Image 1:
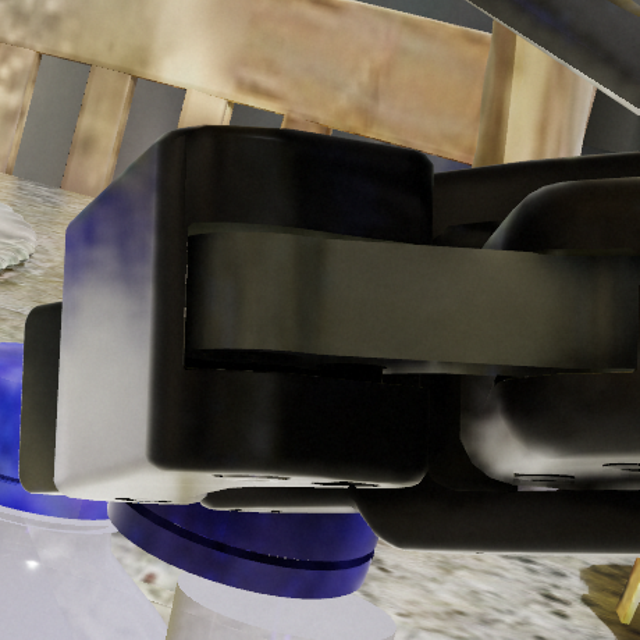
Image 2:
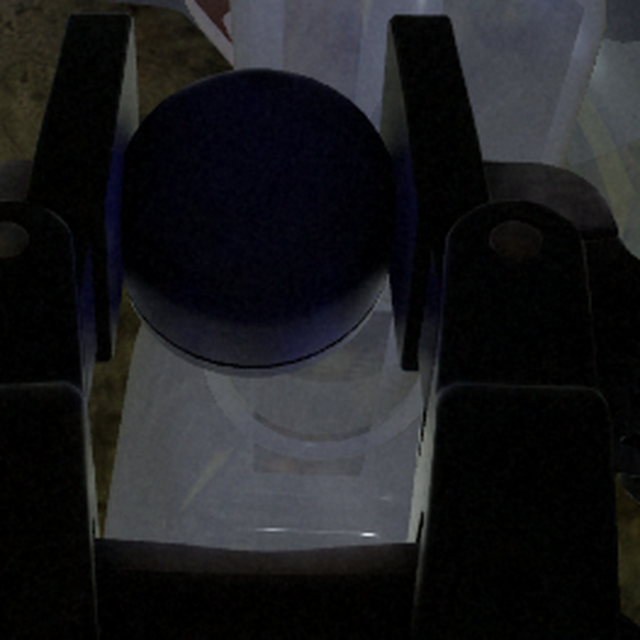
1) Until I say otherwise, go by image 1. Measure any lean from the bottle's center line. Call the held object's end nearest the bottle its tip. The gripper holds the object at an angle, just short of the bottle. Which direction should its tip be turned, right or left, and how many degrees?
Right, 3 degrees
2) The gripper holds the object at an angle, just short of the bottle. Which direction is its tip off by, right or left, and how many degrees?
Left, 3 degrees
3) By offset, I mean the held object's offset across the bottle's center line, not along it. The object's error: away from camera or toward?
Toward the camera.
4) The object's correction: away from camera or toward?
Away from the camera.
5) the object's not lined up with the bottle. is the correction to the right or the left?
to the right
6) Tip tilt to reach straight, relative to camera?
5° toward the camera.
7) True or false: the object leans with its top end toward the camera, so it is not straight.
True
